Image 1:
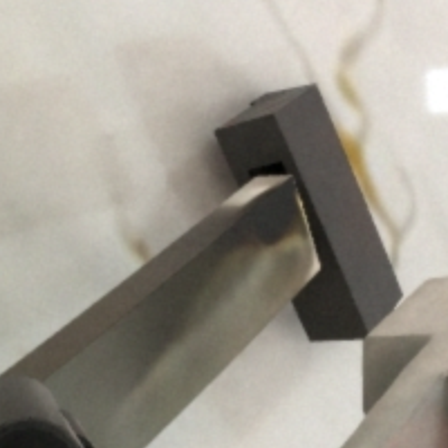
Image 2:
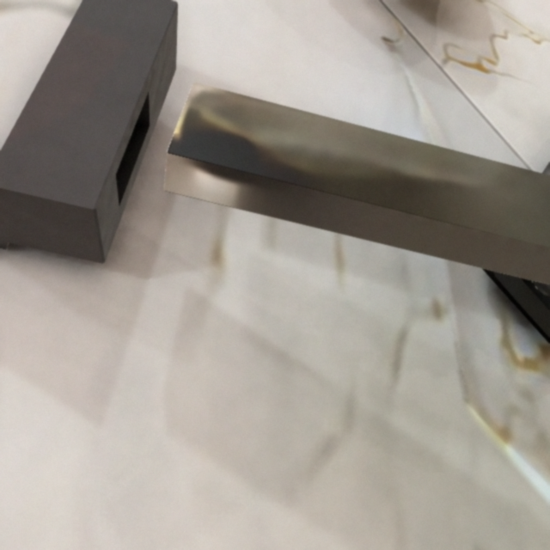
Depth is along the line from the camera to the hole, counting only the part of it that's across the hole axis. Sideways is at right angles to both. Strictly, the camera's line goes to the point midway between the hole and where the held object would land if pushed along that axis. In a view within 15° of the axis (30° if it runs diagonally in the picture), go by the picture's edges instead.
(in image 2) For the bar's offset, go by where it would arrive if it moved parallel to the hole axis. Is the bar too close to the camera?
Yes.

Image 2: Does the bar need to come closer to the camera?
No.

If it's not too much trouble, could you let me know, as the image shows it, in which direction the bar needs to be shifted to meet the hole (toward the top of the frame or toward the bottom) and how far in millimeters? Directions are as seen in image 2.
Toward the bottom of the frame, 7.0 mm

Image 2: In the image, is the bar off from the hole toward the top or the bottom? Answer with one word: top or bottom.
top
